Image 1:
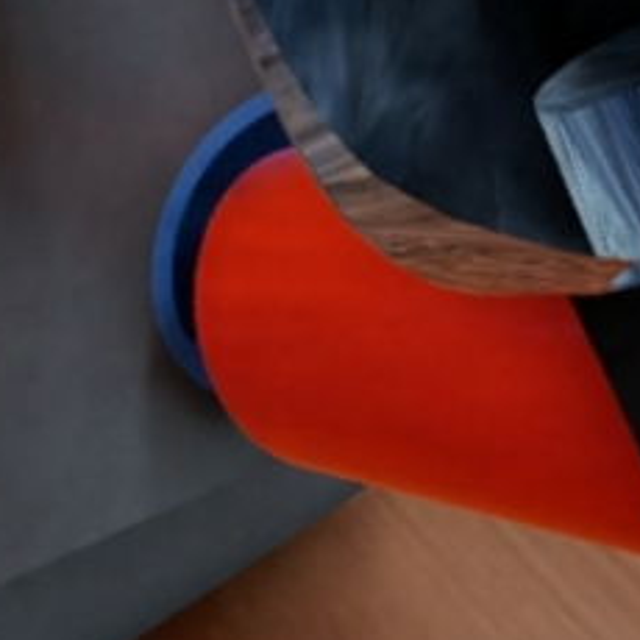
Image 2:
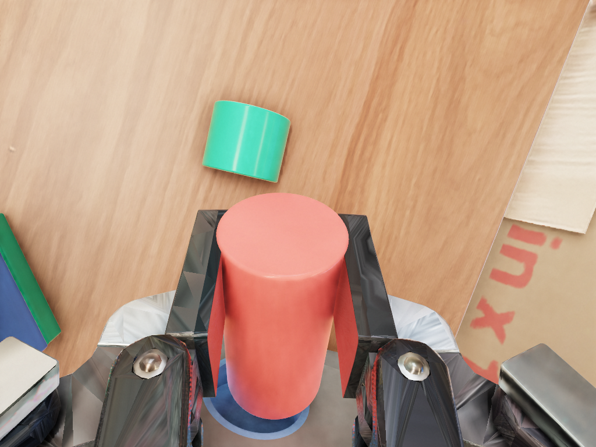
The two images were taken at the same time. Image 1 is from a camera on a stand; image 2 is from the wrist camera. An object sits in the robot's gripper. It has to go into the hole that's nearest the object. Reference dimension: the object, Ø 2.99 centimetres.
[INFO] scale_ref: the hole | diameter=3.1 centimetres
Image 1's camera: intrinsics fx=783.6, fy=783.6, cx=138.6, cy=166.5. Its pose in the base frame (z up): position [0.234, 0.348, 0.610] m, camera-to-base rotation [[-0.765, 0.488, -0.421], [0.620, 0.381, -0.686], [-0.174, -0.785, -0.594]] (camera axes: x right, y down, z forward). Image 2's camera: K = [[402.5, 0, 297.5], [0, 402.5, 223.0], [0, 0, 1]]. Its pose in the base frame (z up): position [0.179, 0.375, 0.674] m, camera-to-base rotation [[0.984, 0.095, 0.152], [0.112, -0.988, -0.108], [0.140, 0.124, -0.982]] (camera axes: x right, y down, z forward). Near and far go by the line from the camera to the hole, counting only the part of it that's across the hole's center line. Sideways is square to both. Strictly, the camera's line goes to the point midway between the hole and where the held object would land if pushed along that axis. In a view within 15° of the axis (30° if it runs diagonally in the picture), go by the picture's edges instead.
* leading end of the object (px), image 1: (320, 302)
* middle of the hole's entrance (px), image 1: (301, 246)
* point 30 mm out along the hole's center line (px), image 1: (569, 381)
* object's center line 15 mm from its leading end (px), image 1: (454, 301)
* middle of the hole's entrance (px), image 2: (256, 392)
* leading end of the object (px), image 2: (274, 373)
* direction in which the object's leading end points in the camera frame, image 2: [-0.07, 0.77, 0.63]
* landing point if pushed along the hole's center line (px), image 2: (268, 390)
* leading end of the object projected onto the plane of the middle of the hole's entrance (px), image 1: (275, 275)
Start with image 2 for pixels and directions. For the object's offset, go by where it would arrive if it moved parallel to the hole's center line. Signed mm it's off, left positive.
-3.6 mm
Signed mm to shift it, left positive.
3.6 mm
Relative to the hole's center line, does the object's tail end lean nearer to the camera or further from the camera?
nearer
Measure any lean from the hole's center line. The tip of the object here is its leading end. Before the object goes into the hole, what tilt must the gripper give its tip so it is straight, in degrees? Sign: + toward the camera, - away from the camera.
+21°
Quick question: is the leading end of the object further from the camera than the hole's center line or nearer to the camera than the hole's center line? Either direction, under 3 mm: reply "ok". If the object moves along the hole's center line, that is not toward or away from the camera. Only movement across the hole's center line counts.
ok
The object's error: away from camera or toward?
Away from the camera.
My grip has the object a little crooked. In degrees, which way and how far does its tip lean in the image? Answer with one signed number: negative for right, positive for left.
-8°
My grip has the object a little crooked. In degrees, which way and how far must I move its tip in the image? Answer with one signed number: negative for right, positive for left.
8°
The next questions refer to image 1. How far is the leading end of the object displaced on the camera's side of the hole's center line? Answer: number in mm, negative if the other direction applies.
1.4
